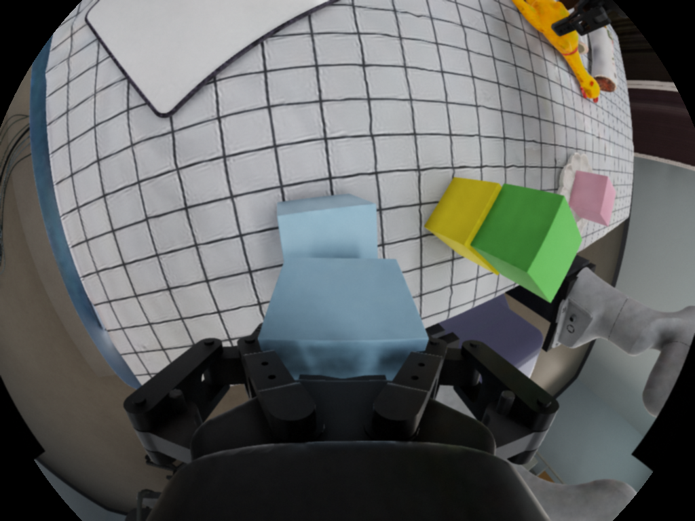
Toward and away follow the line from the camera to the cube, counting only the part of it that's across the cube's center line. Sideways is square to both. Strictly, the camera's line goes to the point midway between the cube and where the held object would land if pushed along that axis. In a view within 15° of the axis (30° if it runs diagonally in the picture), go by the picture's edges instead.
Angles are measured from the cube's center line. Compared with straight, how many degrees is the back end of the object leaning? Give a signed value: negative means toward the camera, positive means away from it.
+2°
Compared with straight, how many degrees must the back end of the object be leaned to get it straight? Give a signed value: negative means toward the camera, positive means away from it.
-2°
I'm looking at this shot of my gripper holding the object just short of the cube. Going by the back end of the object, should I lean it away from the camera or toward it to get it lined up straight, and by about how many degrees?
Toward the camera, 2°
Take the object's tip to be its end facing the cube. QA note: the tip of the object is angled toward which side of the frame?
Right
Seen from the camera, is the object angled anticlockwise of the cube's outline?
No
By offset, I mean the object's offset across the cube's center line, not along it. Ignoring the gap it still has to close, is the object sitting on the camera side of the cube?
No
